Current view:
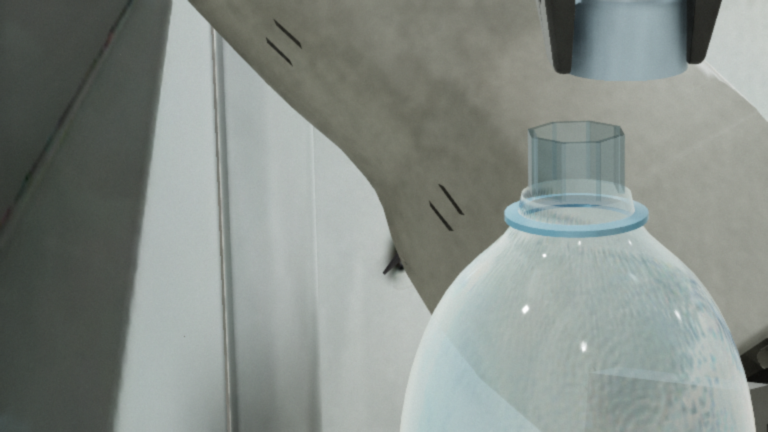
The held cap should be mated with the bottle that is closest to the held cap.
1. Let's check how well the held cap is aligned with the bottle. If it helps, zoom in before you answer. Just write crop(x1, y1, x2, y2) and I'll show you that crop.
crop(398, 0, 768, 370)
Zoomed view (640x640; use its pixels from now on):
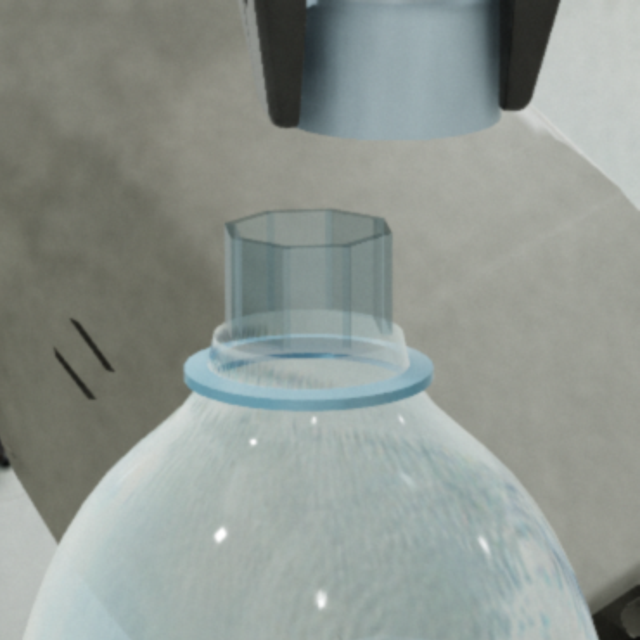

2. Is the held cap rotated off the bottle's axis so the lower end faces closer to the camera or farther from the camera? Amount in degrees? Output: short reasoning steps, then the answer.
Lower end at (390, 115)
10 mm back along its center line: (391, 40)
If it were straight, that would be at (390, 40)
The difference has a component of 0.2 px closer to the camera
At about 1.53 px/mm, that's 0.2 / 1.53 = 0.1 mm
Its top leans asin(0.1 / 10) = 1° that way, so its lower end points farther from the camera
Answer: 1 degree farther

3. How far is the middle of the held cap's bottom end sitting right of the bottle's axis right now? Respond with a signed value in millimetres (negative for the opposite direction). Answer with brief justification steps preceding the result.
Lower end at (390, 115), bottle at (307, 228)
Gap along the axis ≈ 15.2 mm
Pushed straight on, it lands at (390, 228)
Its miss has a component of 83.1 px right
Scale that way ≈ 7.65 px/mm
Offset = 83.1 / 7.65 = 10.9 mm
Answer: 10.9

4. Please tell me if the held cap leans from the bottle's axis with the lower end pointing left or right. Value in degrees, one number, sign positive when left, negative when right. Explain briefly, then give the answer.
Lower end at (390, 115)
10 mm back along its center line: (391, 40)
If it were straight, that would be at (390, 40)
The difference has a component of 0.7 px right
At about 7.74 px/mm, that's 0.7 / 7.74 = 0.1 mm
Its top leans asin(0.1 / 10) = 1° that way, so its lower end points left
Answer: 1

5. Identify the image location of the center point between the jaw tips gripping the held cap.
(394, 110)

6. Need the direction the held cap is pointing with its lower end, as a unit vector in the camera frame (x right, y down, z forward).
[0.01, 0.96, 0.28]

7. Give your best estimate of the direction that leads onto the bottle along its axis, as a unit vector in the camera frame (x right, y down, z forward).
[0.02, 0.96, 0.26]

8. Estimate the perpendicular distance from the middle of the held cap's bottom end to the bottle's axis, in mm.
10.9
